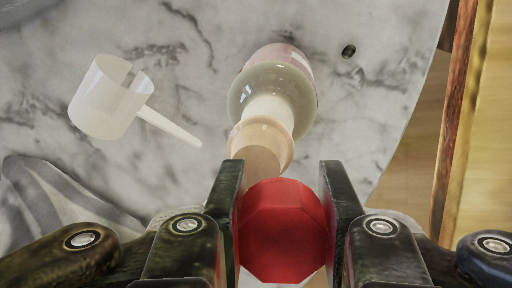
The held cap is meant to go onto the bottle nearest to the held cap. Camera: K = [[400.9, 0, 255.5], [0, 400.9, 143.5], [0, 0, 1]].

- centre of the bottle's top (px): x=255, y=168
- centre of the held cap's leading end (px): x=280, y=214
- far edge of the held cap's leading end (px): x=273, y=249
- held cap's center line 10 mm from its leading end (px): x=280, y=235
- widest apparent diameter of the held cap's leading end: 85 px
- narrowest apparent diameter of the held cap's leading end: 73 px
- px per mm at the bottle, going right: 2.9
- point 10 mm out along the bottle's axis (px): x=252, y=180
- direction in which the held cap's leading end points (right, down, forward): [0.04, -0.38, 0.92]
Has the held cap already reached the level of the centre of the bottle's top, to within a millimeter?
no
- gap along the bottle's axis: 27.7 mm
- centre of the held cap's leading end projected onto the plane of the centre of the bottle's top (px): x=283, y=174
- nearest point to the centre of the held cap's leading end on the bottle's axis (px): x=245, y=207
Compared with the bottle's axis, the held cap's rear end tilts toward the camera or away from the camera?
away
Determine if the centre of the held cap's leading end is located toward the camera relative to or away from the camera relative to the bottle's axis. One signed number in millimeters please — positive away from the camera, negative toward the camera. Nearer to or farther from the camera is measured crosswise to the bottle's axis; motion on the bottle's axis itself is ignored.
0.3
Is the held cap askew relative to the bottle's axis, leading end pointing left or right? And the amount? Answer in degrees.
4° left
